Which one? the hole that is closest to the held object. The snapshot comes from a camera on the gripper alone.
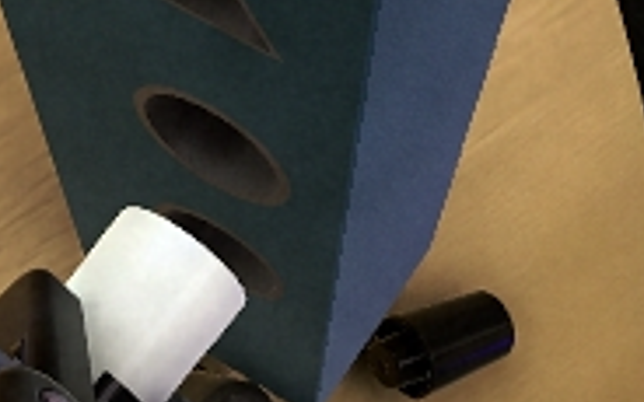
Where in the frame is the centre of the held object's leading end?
x=185, y=254

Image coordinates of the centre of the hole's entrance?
x=210, y=147

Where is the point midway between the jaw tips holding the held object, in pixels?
x=66, y=400

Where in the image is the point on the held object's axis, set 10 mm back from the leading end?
x=134, y=319

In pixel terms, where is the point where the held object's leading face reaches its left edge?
x=125, y=207

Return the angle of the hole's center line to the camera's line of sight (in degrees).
69.6

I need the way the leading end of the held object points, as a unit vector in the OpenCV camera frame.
[0.62, -0.77, 0.13]

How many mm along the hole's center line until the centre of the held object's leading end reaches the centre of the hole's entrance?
14.3 mm

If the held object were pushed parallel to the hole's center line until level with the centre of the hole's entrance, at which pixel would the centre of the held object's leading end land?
x=252, y=161

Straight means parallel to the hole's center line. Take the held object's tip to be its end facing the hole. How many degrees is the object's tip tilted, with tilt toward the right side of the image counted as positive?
3.0°

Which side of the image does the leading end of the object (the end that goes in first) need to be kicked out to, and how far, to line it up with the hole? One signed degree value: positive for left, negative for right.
3.0°

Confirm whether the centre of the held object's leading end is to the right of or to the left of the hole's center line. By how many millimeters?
5.1 mm right

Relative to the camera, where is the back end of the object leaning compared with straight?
Away from the camera

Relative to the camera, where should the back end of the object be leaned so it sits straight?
Toward the camera

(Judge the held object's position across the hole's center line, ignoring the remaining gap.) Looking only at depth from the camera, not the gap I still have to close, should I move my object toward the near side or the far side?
Toward the far side.

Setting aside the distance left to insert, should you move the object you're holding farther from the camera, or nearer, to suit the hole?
Farther
